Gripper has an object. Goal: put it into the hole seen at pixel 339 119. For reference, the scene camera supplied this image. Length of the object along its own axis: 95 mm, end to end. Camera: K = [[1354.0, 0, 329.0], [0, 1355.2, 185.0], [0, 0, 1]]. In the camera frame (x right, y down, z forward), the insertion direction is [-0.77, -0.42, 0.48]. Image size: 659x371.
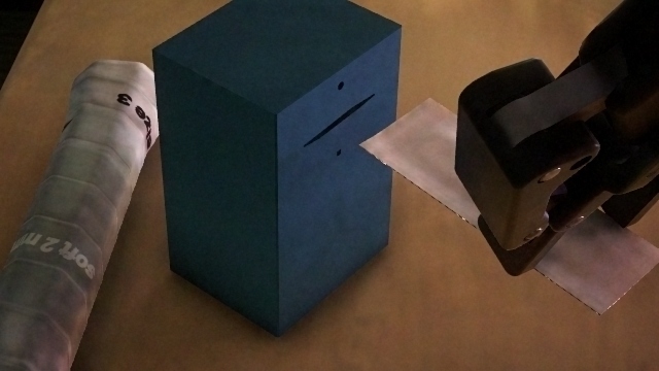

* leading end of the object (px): [394, 121]
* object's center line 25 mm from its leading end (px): [453, 161]
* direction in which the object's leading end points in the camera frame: [-0.73, -0.53, 0.44]
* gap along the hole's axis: 14.2 mm
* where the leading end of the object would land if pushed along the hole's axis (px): [361, 104]

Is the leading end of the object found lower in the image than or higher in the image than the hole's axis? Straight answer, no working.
higher

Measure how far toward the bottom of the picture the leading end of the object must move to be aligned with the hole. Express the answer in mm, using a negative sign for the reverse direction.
7.8

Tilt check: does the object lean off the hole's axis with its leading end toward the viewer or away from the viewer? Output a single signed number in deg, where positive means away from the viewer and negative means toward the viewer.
-2

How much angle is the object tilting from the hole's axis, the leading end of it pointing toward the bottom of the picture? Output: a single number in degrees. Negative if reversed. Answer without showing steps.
-7

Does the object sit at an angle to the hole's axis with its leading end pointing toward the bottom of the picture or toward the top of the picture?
up

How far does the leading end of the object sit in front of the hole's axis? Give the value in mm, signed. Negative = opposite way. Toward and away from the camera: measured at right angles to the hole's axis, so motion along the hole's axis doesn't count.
-8.1

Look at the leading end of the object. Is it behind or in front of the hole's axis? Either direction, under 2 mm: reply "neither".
behind
